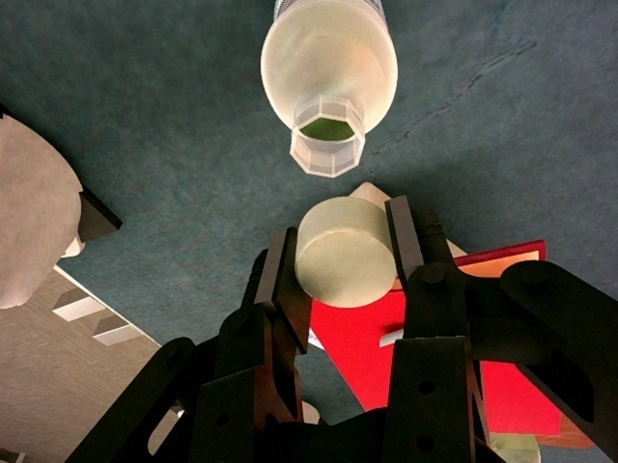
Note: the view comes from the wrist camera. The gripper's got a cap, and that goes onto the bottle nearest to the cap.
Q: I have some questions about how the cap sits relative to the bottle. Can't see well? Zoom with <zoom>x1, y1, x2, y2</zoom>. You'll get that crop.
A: <zoom>180, 70, 490, 380</zoom>
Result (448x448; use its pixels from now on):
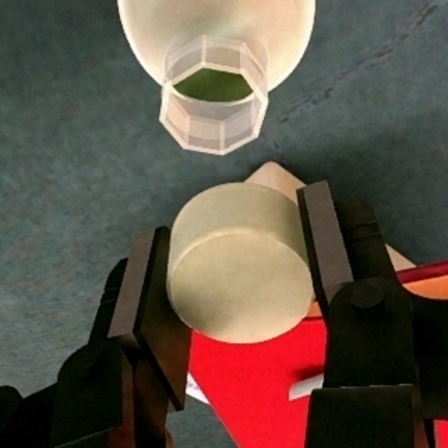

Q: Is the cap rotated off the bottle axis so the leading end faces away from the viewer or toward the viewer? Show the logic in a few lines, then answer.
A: If it were straight, the cap would be seen about 45° from end-on
It's seen about 35° from end-on
Its tail end leans 45 - 35 = 10° toward the viewer, so its leading end points away from the viewer
So: away

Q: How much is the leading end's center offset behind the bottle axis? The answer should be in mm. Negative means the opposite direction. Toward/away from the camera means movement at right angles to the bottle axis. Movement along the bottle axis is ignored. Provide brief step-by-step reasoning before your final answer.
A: Leading end at (240, 243), bottle at (212, 111)
Gap along the axis ≈ 26.6 mm
Pushed straight on, it lands at (238, 170)
Its miss has a component of 59.1 px away from the viewer
Scale that way ≈ 3.33 px/mm
Offset = 59.1 / 3.33 = 17.7 mm
So: +17.7

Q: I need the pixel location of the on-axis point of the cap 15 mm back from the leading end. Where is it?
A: (241, 285)

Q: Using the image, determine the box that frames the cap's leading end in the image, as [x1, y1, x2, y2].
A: [170, 182, 311, 297]

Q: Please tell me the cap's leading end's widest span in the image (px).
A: 141 px

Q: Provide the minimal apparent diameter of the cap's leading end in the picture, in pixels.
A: 115 px

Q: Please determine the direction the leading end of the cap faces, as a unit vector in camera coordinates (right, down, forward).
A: [0.06, -0.55, 0.83]

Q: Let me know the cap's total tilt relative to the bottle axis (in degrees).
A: 10°
